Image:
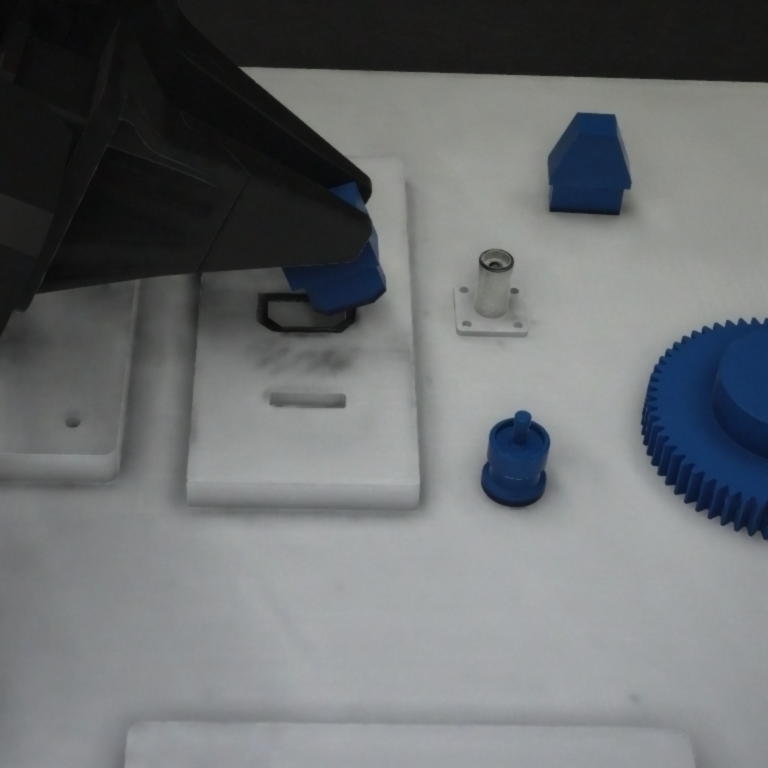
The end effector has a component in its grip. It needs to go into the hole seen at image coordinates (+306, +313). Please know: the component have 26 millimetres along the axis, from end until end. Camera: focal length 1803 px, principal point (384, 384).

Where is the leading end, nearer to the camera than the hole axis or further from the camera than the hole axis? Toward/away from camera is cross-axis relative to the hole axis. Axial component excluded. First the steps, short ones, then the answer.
Leading end at (350, 298), hole at (306, 313)
Gap along the axis ≈ 7.9 mm
Pushed straight in, it lands at (349, 323)
Its miss has a component of 8.1 px nearer to the camera
Scale that way ≈ 2.87 px/mm
Offset = 8.1 / 2.87 = 2.8 mm
Answer: Nearer

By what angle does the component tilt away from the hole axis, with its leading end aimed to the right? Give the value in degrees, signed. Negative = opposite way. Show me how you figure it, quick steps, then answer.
Leading end at (350, 298)
10 mm back along its center line: (336, 265)
If it were straight, that would be at (352, 265)
The difference has a component of 16.2 px to the left
At about 4.38 px/mm, that's 16.2 / 4.38 = 3.7 mm
Its rear end leans asin(3.7 / 10) = 22° that way, so its leading end points to the right
Answer: +22

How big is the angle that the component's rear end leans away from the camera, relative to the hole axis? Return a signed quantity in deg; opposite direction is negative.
+5
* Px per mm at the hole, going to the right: 4.2
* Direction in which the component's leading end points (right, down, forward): [0.32, 0.73, 0.60]
